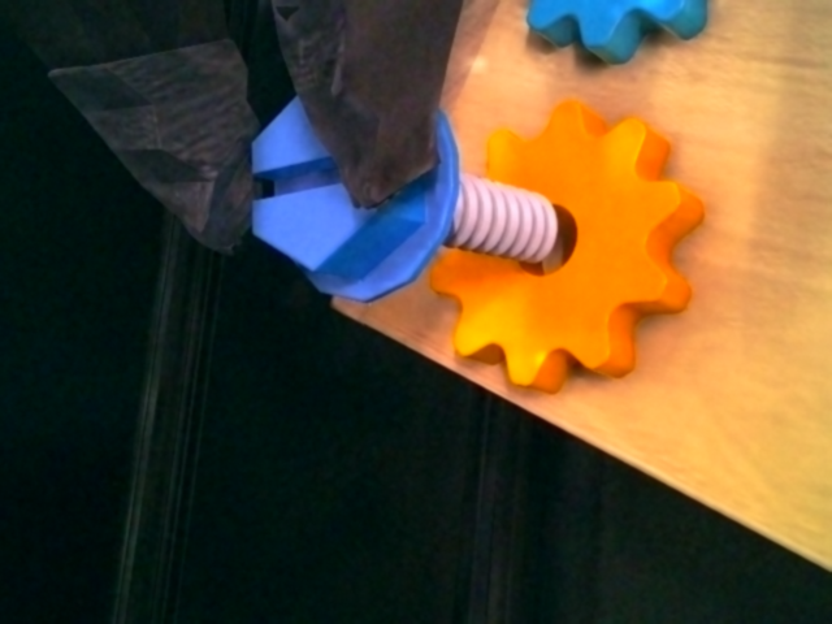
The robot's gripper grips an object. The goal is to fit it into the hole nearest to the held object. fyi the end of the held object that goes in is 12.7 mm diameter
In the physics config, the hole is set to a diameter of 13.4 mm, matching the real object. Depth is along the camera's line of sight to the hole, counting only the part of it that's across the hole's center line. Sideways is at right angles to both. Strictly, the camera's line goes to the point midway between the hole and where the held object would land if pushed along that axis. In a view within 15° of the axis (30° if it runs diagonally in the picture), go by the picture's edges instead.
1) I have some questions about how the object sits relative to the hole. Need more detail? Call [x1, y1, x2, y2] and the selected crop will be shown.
[340, 20, 640, 320]
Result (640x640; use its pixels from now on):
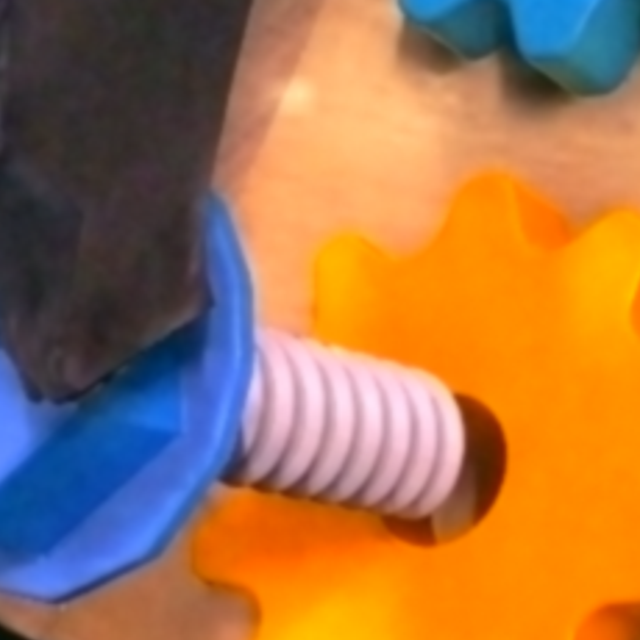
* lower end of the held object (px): (419, 453)
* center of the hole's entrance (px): (438, 470)
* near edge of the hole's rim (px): (495, 498)
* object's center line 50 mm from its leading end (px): (28, 363)
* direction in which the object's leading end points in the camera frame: [0.62, 0.07, 0.78]
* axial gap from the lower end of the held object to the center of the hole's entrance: 4 mm
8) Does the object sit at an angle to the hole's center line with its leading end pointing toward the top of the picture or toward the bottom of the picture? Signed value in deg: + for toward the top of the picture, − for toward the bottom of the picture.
7
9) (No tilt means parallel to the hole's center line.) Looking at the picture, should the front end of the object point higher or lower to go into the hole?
lower
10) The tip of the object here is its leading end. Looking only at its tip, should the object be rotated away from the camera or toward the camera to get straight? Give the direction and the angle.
Toward the camera, 6°
